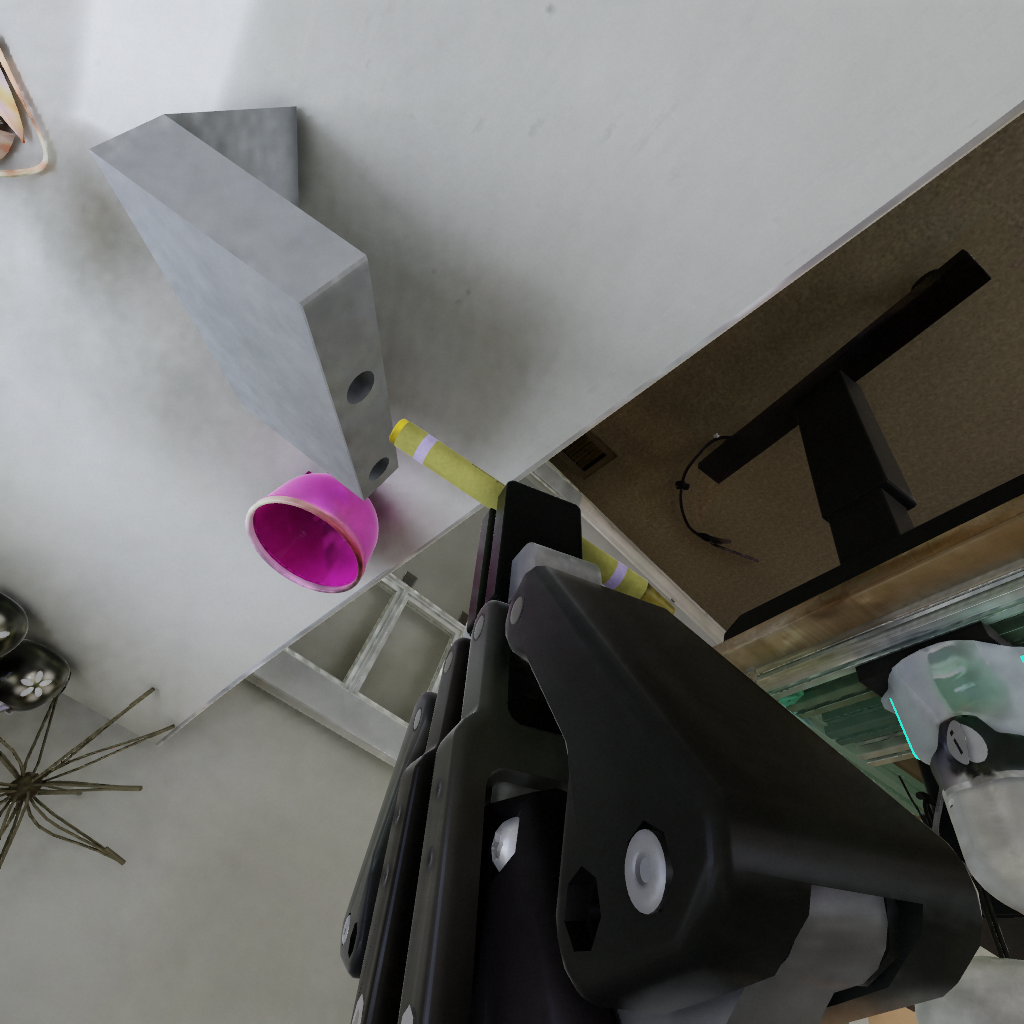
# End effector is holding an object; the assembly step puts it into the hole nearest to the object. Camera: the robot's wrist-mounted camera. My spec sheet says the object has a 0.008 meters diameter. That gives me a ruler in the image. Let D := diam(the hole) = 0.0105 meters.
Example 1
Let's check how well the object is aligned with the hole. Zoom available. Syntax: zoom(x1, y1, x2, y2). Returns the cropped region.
zoom(310, 310, 500, 500)
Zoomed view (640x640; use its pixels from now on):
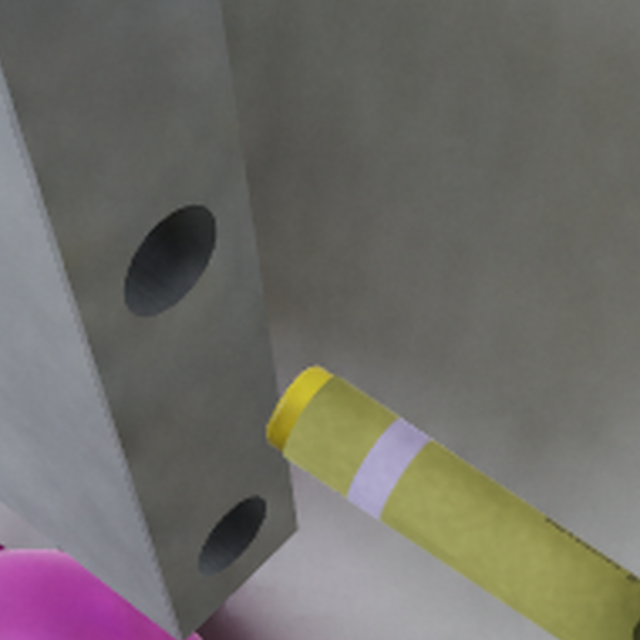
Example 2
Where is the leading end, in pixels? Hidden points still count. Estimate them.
[289, 402]
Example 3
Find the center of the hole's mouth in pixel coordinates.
[171, 262]
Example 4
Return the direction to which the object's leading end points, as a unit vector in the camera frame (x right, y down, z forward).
[-0.83, -0.56, -0.05]
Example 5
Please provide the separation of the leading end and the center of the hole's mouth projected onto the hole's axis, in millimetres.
14.0 mm
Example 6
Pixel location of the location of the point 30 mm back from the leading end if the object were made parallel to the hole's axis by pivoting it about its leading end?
[583, 622]
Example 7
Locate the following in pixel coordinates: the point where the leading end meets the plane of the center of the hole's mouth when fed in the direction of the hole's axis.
[159, 303]
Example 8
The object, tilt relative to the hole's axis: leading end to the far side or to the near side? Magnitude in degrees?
Near side, 11 degrees
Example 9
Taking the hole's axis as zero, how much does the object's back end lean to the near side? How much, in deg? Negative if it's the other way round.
-11
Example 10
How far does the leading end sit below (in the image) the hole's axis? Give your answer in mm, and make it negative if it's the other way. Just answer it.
+3.3
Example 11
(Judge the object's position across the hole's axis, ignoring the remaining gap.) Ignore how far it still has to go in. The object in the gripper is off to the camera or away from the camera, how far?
Away from the camera, 2.4 mm.
